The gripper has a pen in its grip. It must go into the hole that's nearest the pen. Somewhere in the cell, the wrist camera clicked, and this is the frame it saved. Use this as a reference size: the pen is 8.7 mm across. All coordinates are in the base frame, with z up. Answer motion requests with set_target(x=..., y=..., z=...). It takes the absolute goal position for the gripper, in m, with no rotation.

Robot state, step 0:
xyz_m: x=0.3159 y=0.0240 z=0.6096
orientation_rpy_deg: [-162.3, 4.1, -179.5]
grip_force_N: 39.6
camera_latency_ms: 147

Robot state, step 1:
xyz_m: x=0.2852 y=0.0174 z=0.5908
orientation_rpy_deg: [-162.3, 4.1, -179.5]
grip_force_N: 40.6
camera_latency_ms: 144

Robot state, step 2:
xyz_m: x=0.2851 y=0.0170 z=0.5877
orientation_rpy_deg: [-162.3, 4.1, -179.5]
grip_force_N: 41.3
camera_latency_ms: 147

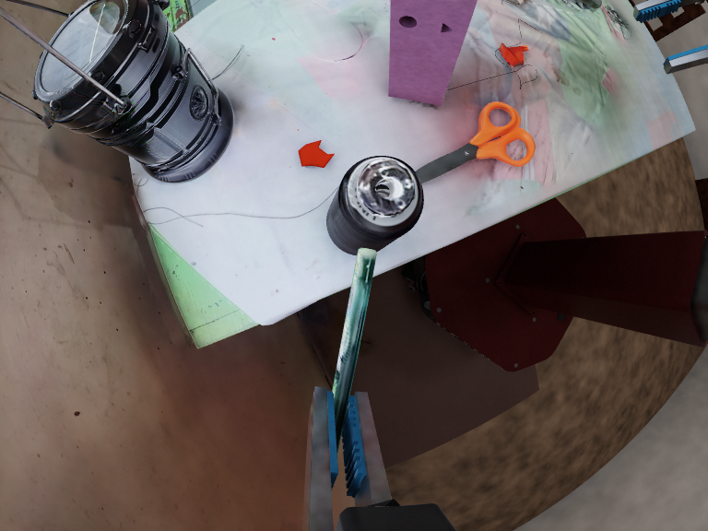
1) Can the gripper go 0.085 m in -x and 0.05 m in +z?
set_target(x=0.2001, y=0.0170, z=0.6377)
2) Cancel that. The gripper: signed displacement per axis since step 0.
x=-0.0308 y=-0.0070 z=-0.0219
